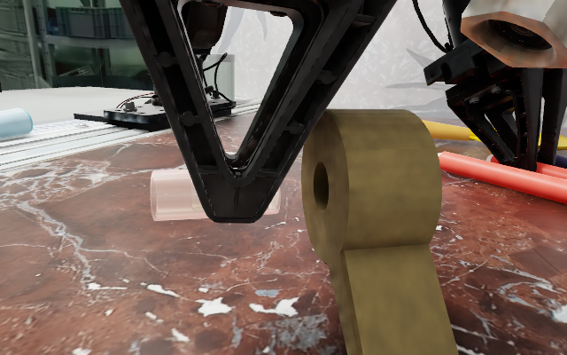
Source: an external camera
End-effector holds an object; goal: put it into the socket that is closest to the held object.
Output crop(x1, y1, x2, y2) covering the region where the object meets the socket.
crop(130, 45, 440, 355)
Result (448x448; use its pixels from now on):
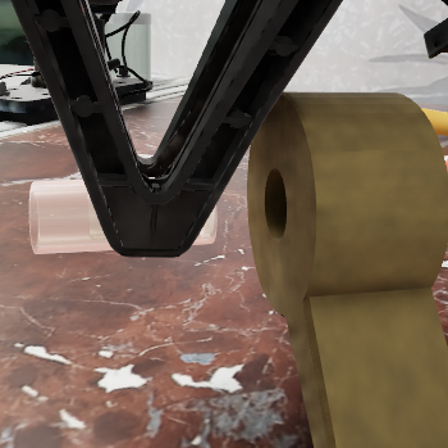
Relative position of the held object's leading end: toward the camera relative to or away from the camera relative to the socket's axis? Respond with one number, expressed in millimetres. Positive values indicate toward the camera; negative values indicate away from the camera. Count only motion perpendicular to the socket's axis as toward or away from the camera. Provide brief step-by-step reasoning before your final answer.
Leading end at (211, 210), socket at (275, 204)
Gap along the axis ≈ 13.3 mm
Pushed straight in, it lands at (271, 207)
Its miss has a component of 4.0 px away from the camera
Scale that way ≈ 1.41 px/mm
Offset = 4.0 / 1.41 = 2.8 mm
Final answer: -2.8
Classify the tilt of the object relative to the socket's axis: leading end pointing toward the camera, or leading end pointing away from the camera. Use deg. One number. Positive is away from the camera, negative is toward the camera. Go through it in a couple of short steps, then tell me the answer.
If it were straight, the object would be seen about 79° from end-on
It's seen about 80° from end-on
Its rear end leans 80 - 79 = 1° away from the camera, so its leading end points toward the camera
Final answer: -1
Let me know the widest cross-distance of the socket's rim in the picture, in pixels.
72 px
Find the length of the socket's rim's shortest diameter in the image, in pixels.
22 px
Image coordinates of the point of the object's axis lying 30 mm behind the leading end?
(63, 216)
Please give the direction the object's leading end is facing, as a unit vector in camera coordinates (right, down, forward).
[0.98, -0.03, 0.20]
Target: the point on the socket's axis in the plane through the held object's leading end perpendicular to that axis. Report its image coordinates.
(213, 206)
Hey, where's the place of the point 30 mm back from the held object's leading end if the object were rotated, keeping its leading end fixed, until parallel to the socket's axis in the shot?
(63, 216)
